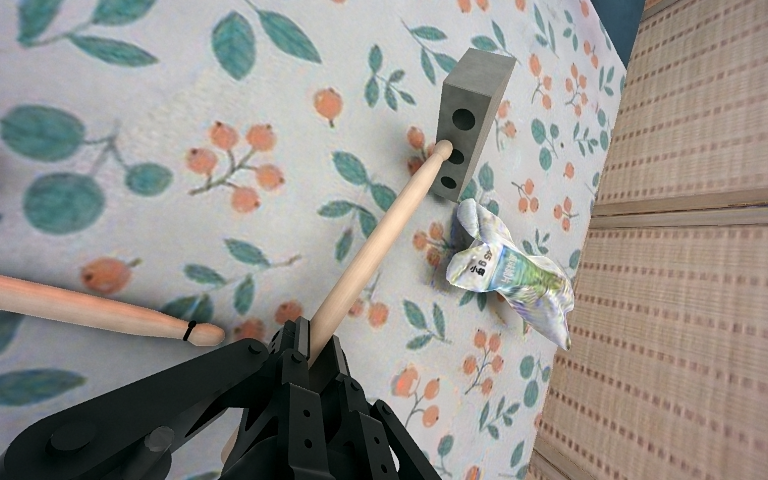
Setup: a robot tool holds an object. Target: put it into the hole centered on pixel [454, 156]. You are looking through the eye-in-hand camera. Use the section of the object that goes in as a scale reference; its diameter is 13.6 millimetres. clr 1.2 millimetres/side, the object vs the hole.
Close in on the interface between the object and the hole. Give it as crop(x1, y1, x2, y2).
crop(390, 100, 490, 200)
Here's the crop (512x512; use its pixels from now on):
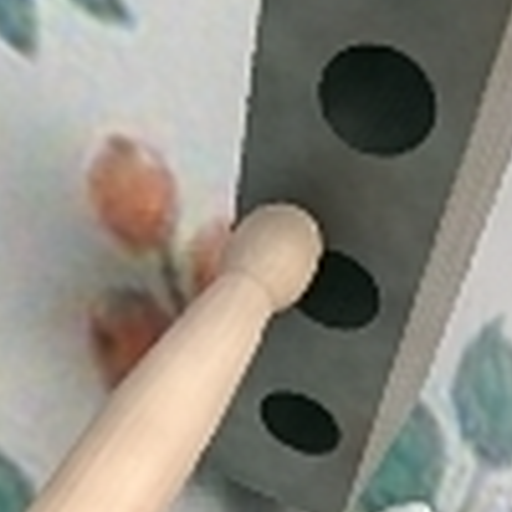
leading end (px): (296,219)
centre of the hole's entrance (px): (331,290)
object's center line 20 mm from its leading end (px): (230,316)
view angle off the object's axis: 50°
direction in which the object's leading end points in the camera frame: [0.55, -0.81, 0.23]
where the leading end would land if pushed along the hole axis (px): (297,217)
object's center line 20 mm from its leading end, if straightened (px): (231,314)
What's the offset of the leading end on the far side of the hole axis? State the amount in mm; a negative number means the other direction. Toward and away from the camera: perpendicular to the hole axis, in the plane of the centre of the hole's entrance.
-8.8
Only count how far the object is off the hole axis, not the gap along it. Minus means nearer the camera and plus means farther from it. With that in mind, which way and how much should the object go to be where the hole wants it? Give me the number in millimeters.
+8.8 mm
